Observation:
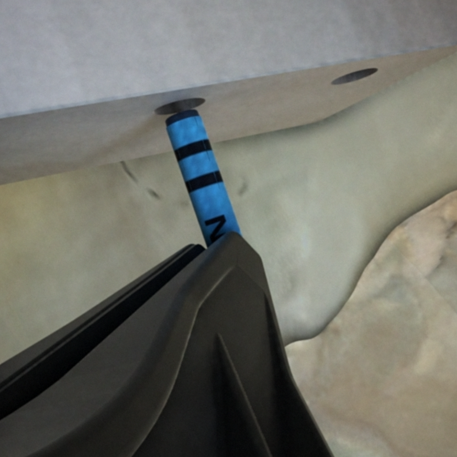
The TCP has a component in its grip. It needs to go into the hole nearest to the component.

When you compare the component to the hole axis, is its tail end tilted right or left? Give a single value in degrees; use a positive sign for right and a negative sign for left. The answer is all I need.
5
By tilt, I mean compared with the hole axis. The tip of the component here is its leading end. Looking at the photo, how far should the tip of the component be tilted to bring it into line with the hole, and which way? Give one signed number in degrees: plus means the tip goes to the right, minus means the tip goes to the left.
5°
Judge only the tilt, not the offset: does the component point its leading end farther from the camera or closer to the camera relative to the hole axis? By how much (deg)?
0°
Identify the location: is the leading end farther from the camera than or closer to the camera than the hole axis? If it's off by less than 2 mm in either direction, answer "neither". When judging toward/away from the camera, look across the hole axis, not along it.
neither
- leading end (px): (180, 114)
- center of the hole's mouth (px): (179, 106)
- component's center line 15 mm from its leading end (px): (203, 181)
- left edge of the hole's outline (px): (152, 113)
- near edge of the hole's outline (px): (177, 100)
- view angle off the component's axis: 79°
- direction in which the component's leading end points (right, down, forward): [-0.33, -0.94, 0.01]
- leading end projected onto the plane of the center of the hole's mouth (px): (178, 106)
